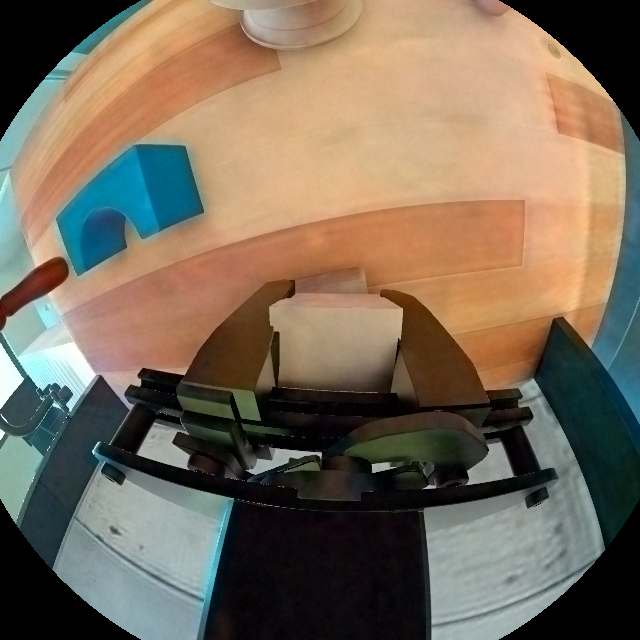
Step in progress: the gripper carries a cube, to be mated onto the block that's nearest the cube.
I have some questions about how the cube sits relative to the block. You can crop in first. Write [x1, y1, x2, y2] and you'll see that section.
[270, 250, 490, 470]
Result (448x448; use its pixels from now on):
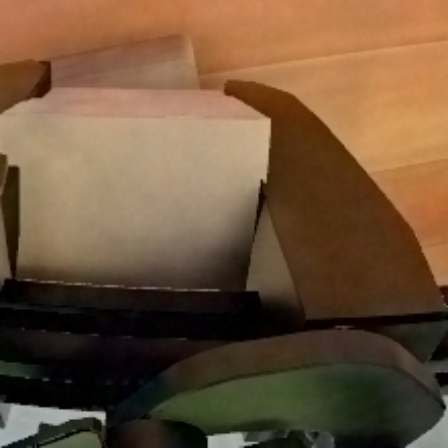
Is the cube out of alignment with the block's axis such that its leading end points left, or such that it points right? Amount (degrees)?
Left, 0.5°
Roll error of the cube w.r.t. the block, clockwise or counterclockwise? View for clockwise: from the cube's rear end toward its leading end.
Clockwise
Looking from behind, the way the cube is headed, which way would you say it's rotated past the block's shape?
Clockwise.
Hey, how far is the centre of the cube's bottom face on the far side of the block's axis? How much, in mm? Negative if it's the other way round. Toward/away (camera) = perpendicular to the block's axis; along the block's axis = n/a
0.2
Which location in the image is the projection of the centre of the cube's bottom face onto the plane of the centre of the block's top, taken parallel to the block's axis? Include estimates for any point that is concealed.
(134, 151)
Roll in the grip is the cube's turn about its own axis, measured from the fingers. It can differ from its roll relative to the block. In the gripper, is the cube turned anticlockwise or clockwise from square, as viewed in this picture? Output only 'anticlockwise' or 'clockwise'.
anticlockwise
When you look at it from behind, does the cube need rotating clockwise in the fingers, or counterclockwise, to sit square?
clockwise
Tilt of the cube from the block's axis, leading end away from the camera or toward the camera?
Away
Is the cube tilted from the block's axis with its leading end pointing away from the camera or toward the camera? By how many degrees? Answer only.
Away, 21.0°
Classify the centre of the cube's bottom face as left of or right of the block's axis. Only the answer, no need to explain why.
Right
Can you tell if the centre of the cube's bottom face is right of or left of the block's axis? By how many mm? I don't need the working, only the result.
Right, 2.0 mm
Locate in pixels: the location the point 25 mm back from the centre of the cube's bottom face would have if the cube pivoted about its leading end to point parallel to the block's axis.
(125, 290)
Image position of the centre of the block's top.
(122, 149)
